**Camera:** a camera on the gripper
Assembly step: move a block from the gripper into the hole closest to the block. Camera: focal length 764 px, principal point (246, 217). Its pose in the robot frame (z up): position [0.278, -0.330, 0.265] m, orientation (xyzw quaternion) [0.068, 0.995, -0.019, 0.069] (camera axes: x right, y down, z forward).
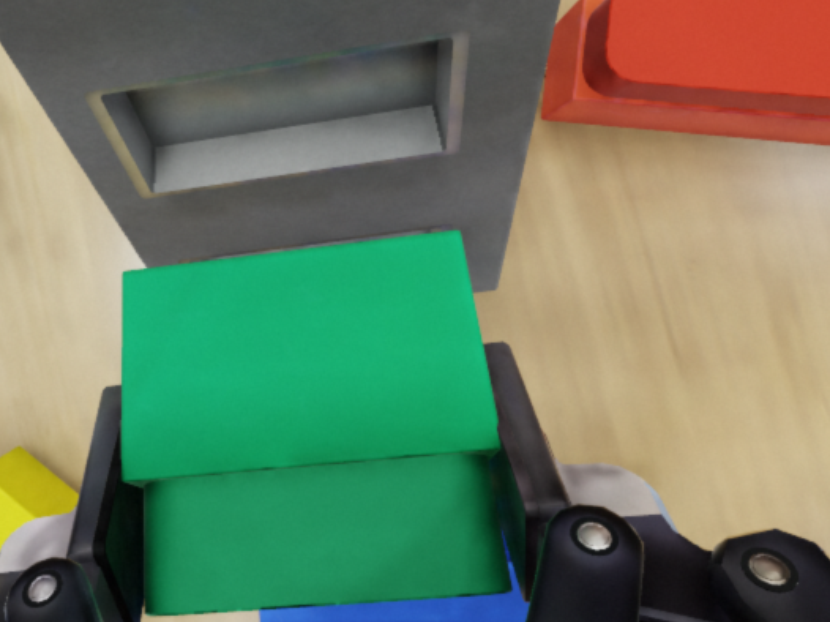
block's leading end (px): (295, 279)
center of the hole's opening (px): (284, 125)
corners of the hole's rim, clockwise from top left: (98, 95), (453, 36), (446, 151), (151, 193)
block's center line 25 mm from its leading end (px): (307, 404)
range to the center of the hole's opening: 16.0 cm
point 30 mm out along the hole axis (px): (296, 251)
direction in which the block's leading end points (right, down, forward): [-0.06, -0.90, 0.42]
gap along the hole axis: 29.5 mm
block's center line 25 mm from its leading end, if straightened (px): (306, 400)
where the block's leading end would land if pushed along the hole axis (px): (284, 159)
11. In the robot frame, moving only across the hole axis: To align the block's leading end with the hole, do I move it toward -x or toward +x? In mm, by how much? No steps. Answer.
-x, 1.7 mm
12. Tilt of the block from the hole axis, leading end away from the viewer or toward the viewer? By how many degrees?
toward, 6°
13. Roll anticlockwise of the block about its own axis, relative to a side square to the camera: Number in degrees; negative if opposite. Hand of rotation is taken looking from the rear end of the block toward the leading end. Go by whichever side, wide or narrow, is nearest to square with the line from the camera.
4
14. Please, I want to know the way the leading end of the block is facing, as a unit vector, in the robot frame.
[0.00, -0.92, -0.39]
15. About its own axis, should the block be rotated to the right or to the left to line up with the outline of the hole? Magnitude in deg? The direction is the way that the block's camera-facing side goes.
left, 1°
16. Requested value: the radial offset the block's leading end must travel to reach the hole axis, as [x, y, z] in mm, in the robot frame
[-1.7, -5.9, 10.7]
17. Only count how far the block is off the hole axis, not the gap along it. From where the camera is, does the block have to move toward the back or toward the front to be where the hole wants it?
front
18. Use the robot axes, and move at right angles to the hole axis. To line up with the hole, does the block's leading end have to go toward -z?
no
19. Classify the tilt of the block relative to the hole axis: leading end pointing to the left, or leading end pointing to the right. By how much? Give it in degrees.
0°
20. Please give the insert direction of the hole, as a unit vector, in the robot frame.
[0.00, -0.87, -0.49]
